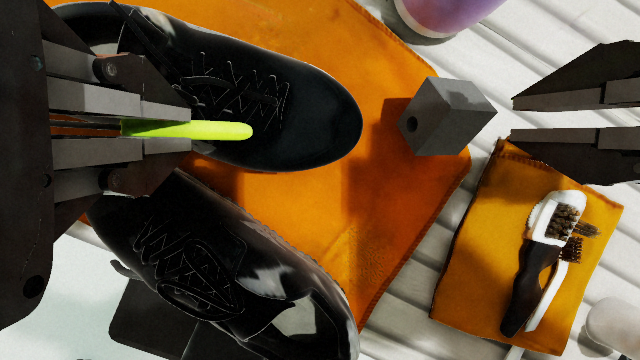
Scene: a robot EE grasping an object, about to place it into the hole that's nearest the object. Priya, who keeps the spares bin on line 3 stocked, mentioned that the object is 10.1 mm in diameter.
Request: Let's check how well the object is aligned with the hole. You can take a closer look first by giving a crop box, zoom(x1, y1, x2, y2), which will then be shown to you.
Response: zoom(140, 10, 460, 330)
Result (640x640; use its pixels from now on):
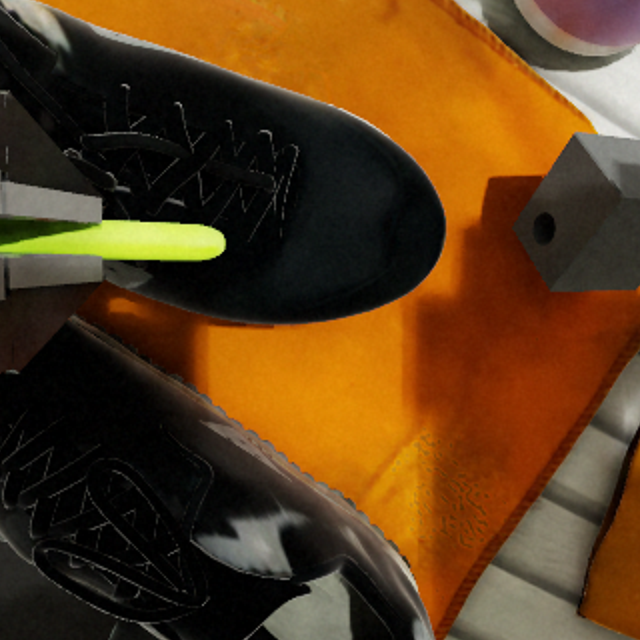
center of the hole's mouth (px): (543, 228)
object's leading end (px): (220, 243)
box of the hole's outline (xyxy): [532, 212, 555, 245]
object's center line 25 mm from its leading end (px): (134, 240)
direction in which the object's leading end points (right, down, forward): [0.77, -0.06, 0.64]
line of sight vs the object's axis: 62°
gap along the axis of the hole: 124.3 mm
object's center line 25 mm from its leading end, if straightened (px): (128, 241)
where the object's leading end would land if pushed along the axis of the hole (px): (555, 250)

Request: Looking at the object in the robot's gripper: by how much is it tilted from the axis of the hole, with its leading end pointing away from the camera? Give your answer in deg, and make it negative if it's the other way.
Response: 15

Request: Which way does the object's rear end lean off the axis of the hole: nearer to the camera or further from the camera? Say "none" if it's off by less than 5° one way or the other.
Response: nearer

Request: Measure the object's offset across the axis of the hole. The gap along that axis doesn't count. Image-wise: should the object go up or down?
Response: Up

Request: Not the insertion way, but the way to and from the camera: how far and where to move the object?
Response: 7.3 mm farther from the camera

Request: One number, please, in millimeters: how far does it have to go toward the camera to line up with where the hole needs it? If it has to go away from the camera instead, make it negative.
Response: -7.3 mm

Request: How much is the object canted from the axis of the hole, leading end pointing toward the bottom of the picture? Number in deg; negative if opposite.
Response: 1
